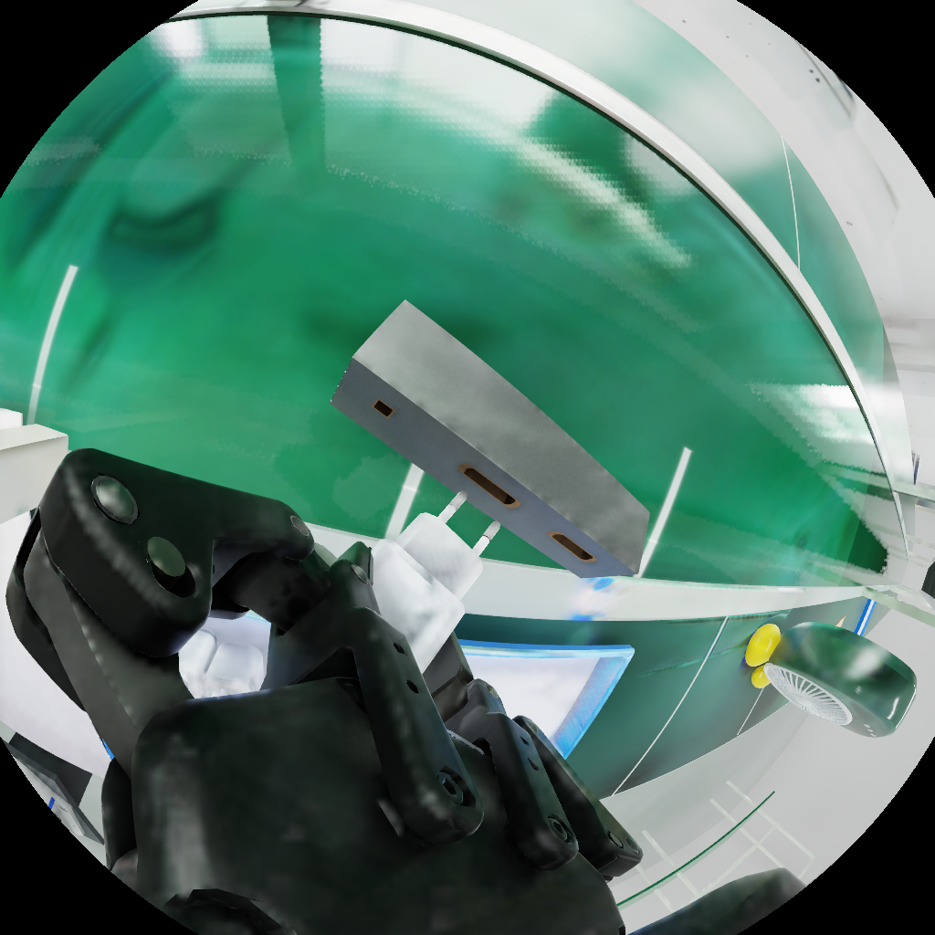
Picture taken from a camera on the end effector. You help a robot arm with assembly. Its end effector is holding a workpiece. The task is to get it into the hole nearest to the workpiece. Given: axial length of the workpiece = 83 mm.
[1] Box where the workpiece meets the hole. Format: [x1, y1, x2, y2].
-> [280, 400, 570, 690]
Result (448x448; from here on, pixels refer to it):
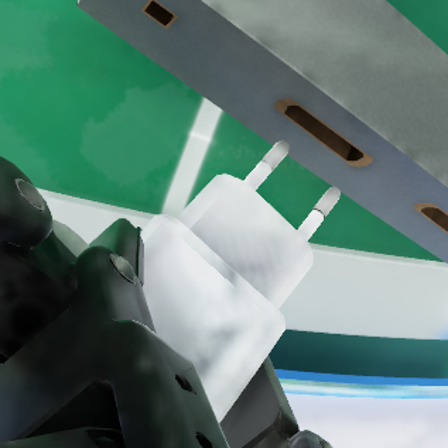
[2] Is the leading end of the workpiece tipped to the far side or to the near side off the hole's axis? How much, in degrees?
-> 6° to the far side
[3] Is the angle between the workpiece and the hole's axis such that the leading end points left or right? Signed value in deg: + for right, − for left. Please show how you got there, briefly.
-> Leading end at [311, 166]
50 mm back along its center line: [190, 310]
If it were straight, that would be at [233, 339]
The difference has a component of 50.4 px left
At about 4.29 px/mm, that's 50.4 / 4.29 = 11.7 mm
Its back end leans asin(11.7 / 50) = 14° that way, so its leading end points right
Final answer: 14
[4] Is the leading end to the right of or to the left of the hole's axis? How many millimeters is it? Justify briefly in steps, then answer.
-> Leading end at [311, 166], hole at [324, 134]
Gap along the axis ≈ 10.3 mm
Pushed straight in, it lands at [325, 135]
Its miss has a component of 1.4 px right
Scale that way ≈ 3.65 px/mm
Offset = 1.4 / 3.65 = 0.4 mm
Final answer: 0.4 mm right
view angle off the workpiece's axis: 61°
